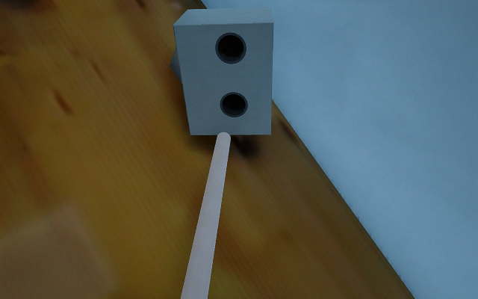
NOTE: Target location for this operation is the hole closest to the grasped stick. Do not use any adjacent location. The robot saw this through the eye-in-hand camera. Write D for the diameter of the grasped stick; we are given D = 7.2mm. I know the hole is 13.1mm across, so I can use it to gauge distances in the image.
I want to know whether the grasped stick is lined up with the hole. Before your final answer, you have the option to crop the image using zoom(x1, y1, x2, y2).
zoom(170, 80, 270, 180)
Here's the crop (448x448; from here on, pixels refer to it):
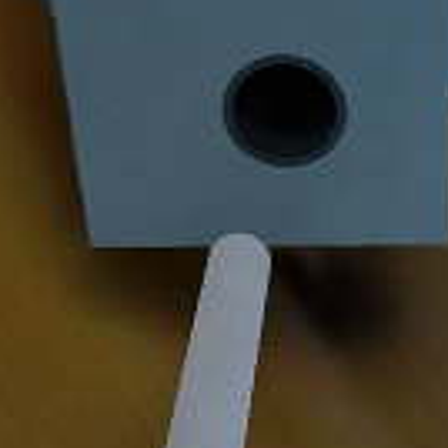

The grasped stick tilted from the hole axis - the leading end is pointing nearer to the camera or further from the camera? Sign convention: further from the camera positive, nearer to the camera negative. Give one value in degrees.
4

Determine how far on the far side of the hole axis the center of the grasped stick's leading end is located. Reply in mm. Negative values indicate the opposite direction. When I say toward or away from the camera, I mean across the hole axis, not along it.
9.4

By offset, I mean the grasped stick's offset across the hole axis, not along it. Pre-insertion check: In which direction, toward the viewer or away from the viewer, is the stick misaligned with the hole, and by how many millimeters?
Away from the viewer, 9.4 mm

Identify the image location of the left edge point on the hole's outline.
(232,103)

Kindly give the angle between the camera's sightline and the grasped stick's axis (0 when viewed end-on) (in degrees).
30°

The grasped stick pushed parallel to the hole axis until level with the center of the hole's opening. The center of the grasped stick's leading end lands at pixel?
(254,173)

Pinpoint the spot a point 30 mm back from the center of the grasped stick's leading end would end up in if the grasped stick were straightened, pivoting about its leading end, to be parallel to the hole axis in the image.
(211,423)
